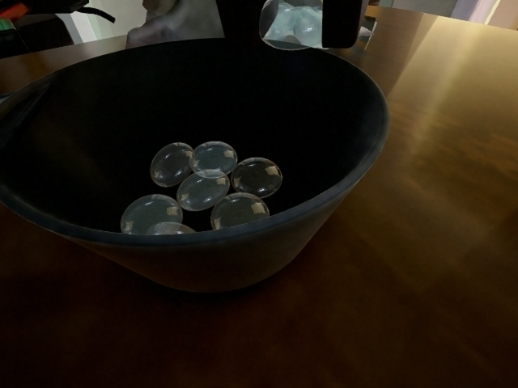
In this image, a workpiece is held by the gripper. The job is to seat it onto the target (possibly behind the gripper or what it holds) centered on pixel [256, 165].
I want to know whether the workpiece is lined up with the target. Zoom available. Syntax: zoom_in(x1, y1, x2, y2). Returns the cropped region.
zoom_in(190, 0, 480, 290)
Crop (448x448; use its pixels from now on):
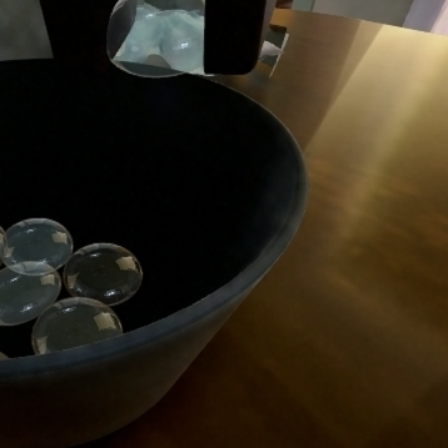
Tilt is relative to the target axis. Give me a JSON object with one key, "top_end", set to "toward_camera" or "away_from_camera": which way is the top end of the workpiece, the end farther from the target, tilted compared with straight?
{"top_end": "toward_camera"}
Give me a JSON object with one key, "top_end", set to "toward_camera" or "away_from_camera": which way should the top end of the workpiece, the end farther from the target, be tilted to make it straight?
{"top_end": "away_from_camera"}
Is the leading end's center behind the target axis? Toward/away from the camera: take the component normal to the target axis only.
Yes
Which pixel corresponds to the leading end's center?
(166, 53)
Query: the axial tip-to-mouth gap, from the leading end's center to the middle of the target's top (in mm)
41.0
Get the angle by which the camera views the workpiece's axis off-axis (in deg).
65
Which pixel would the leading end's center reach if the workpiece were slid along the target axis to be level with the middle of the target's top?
(149, 253)
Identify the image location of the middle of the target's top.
(102, 256)
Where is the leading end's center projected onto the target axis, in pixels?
(96, 56)
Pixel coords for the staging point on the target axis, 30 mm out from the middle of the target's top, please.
(98, 126)
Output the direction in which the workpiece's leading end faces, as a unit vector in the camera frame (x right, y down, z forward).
[0.16, 0.56, 0.82]
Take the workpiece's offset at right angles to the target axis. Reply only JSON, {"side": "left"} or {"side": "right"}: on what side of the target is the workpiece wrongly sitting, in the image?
{"side": "right"}
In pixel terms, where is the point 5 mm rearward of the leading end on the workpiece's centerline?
(165, 18)
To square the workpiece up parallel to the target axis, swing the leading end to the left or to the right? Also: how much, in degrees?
8° left
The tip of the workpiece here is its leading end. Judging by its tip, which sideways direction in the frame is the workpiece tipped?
Right
